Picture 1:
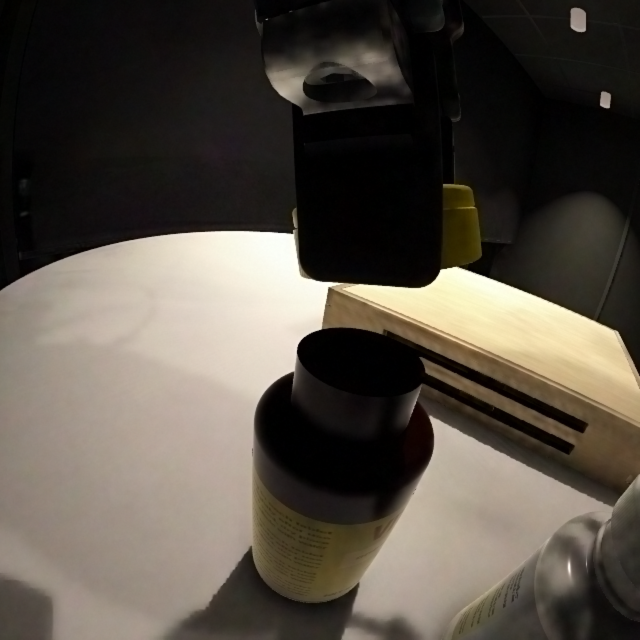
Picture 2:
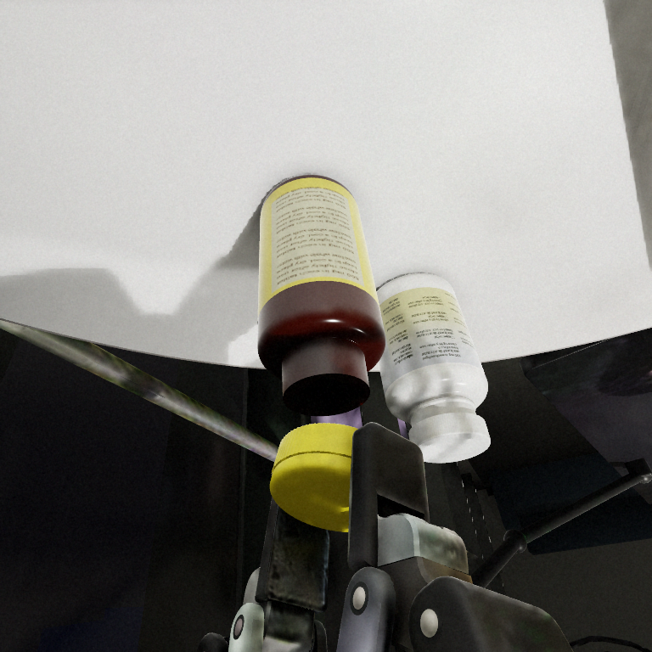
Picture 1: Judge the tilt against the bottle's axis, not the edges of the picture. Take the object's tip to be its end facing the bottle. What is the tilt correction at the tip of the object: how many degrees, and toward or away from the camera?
4.7° away from the camera

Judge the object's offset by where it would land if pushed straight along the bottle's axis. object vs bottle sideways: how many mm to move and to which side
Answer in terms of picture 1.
1.6 mm, left

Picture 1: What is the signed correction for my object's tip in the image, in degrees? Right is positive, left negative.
-18.5°

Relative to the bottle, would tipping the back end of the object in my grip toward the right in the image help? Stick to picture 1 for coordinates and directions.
Yes

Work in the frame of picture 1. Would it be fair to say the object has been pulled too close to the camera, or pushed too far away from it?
pushed
